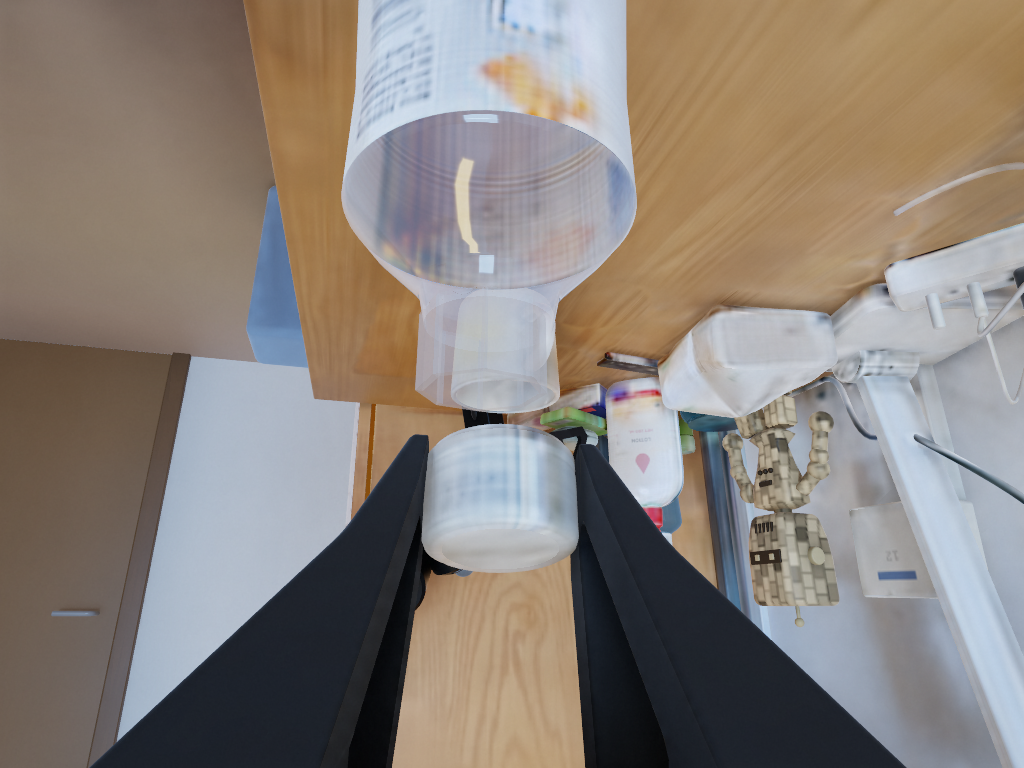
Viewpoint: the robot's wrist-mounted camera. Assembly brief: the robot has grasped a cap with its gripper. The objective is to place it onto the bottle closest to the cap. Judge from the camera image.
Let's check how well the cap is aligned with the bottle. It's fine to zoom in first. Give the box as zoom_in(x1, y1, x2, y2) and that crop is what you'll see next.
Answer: zoom_in(320, 320, 640, 640)
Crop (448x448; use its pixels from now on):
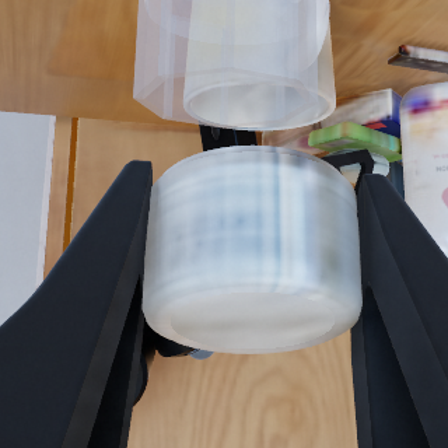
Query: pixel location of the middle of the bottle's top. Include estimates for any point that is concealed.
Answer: (226, 100)
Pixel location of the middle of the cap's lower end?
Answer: (252, 190)
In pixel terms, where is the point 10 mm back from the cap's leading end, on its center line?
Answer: (252, 256)
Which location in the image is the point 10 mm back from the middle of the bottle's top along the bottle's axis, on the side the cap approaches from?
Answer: (224, 175)
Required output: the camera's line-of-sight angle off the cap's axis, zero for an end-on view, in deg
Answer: 62
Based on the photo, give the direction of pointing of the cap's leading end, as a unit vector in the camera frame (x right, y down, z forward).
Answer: [-0.02, -0.82, 0.57]
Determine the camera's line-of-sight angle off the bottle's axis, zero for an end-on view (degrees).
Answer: 71
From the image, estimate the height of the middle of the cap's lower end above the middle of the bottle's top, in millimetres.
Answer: 8.8
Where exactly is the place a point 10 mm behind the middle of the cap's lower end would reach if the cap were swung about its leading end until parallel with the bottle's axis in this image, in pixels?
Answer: (251, 261)
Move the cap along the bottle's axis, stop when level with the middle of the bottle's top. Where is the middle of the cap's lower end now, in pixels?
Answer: (252, 131)
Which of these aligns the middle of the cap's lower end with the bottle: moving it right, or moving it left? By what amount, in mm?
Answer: 3.7 mm left
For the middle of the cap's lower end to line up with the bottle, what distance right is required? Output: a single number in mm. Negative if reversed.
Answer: -3.7
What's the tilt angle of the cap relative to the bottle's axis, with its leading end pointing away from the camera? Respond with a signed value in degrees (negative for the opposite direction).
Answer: +15
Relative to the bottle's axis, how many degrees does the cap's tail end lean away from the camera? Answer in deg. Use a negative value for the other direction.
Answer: -15
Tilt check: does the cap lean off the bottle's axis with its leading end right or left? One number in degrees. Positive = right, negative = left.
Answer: 0
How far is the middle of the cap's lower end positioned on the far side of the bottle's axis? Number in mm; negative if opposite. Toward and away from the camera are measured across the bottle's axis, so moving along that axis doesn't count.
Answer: +13.7
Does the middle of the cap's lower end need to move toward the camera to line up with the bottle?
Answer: yes
